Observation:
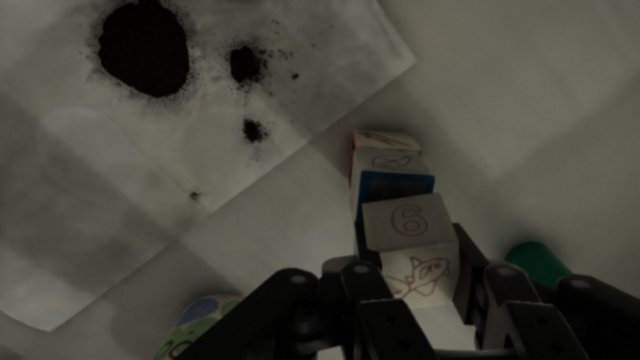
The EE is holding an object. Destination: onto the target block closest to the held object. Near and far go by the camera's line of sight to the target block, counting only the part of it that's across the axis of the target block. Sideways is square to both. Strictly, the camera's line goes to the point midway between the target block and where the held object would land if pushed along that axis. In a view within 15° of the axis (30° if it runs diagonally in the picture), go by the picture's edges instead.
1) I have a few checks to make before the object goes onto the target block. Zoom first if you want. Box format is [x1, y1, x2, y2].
[320, 130, 490, 300]
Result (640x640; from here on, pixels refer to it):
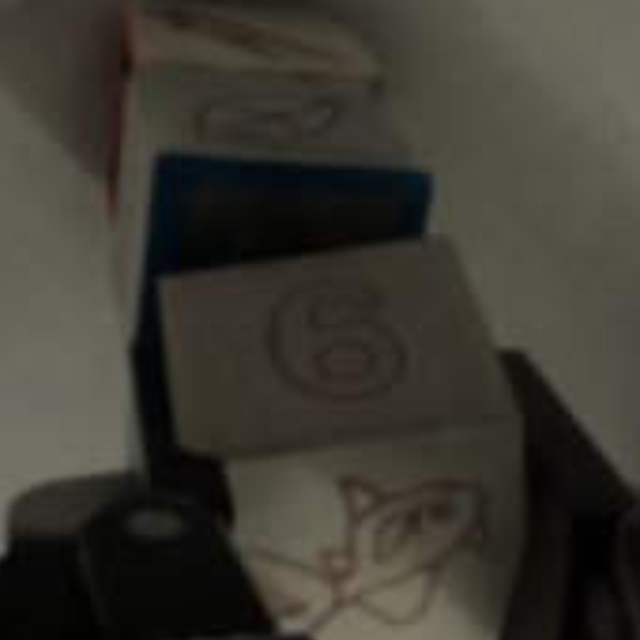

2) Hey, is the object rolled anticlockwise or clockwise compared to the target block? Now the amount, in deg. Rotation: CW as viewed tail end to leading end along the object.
15° anticlockwise

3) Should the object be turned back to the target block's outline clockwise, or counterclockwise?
clockwise

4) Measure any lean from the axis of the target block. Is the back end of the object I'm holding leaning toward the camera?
No.

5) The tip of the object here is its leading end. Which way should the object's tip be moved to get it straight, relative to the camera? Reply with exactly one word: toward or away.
away

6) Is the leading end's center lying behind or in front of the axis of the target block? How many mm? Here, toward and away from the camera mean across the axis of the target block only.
8.0 mm behind

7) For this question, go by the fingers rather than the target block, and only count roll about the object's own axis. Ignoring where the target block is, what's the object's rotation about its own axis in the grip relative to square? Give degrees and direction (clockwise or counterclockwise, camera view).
12° counterclockwise
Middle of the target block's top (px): (278, 287)
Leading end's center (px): (312, 364)
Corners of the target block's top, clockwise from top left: (154, 152), (439, 171), (393, 414), (126, 397)
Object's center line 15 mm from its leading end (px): (336, 457)
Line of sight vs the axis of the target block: 28°
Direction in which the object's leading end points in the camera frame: [0.01, -0.52, 0.85]
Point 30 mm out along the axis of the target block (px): (331, 433)
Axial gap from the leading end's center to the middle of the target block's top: 3.9 mm
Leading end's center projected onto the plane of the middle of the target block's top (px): (306, 346)
